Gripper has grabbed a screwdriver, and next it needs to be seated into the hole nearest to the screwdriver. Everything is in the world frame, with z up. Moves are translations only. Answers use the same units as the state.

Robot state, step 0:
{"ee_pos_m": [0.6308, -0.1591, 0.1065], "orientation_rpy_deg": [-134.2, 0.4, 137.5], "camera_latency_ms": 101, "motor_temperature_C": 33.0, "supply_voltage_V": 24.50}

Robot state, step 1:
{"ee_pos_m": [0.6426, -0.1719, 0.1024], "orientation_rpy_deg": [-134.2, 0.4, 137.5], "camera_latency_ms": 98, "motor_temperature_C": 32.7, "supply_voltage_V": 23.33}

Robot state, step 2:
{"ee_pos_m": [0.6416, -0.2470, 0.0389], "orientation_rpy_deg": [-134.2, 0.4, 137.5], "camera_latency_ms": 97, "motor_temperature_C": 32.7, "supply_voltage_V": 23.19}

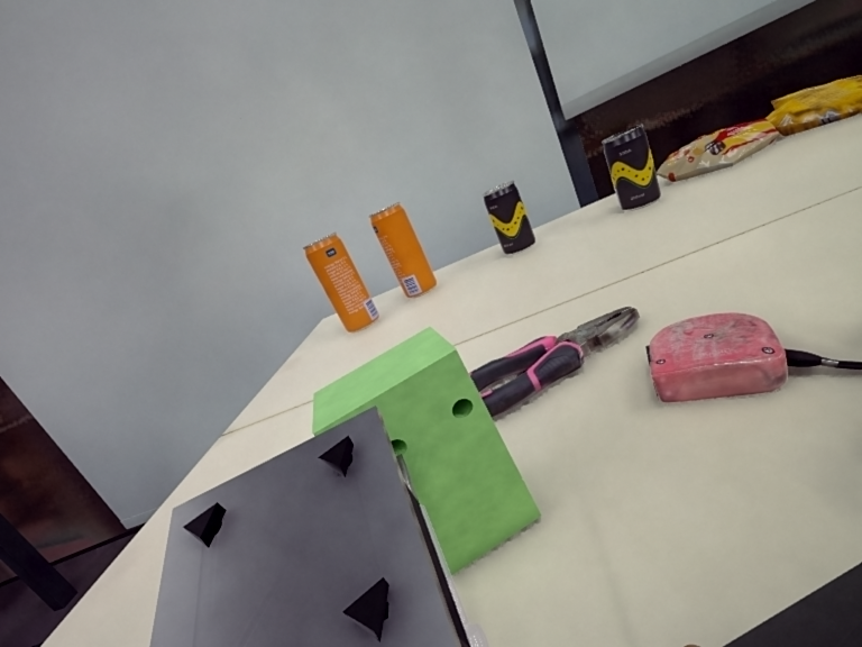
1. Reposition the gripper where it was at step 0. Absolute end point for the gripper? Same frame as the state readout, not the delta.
[0.6308, -0.1591, 0.1065]

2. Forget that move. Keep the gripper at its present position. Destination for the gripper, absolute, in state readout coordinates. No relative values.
[0.6416, -0.2470, 0.0389]
